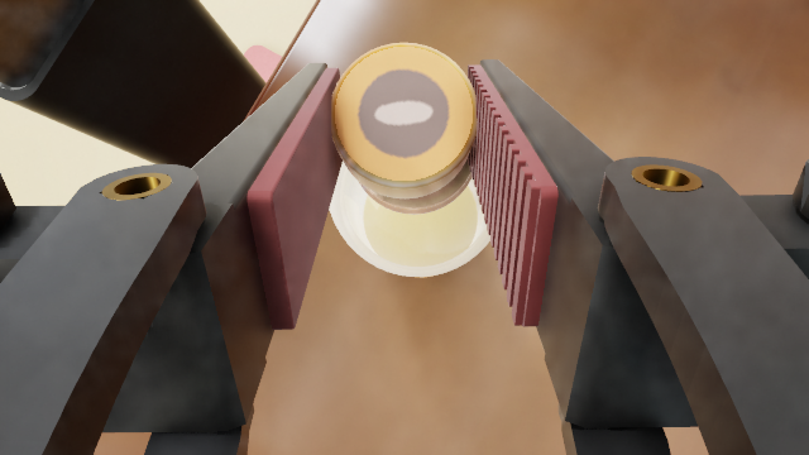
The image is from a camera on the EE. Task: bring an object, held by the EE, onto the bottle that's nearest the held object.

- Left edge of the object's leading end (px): x=336, y=138
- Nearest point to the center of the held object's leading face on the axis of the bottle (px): x=412, y=131
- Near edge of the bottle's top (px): x=420, y=208
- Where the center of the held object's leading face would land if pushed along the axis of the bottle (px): x=406, y=146
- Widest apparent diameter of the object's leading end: 136 px
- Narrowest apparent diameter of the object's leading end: 132 px

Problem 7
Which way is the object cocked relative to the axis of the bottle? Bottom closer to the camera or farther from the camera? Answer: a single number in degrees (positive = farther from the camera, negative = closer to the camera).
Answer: 1
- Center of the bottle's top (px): x=413, y=145
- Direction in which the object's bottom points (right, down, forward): [0.01, 0.09, 1.00]
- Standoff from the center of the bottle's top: 13 mm
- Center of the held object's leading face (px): x=404, y=131
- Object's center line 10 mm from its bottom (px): x=404, y=118

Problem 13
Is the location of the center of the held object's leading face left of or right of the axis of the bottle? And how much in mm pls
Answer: Left, 2 mm

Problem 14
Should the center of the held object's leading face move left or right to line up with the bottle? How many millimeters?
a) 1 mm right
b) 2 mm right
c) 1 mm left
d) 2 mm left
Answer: b
